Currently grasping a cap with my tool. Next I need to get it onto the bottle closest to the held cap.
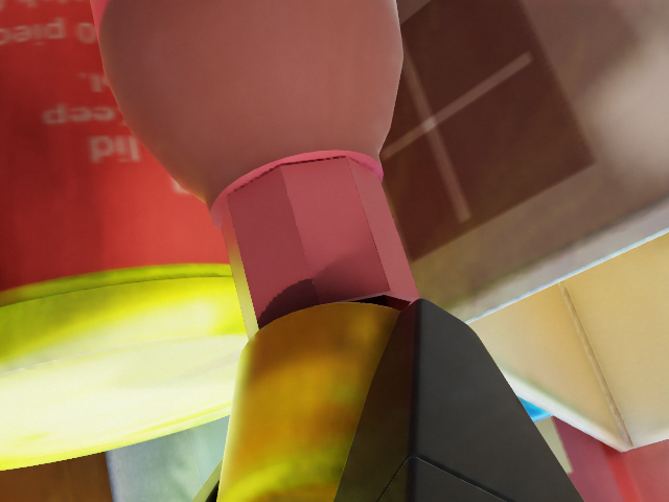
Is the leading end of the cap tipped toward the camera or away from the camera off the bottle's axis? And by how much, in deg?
away, 27°

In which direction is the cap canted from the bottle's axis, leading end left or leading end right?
right

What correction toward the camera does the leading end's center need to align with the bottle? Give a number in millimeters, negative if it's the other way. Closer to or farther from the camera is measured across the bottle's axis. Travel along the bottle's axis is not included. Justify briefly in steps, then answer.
Leading end at [350, 366], bottle at [335, 326]
Gap along the axis ≈ 7.7 mm
Pushed straight on, it lands at [336, 319]
Its miss has a component of 5.6 px toward the camera
Scale that way ≈ 1.55 px/mm
Offset = 5.6 / 1.55 = 3.6 mm
Answer: -3.6

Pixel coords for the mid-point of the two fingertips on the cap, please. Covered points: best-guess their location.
[352, 371]

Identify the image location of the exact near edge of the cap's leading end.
[344, 294]

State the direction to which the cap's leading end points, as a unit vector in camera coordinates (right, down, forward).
[0.03, -0.70, 0.71]

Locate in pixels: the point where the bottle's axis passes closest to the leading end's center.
[348, 371]

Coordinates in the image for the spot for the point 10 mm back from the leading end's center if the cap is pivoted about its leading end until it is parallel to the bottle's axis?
[369, 431]
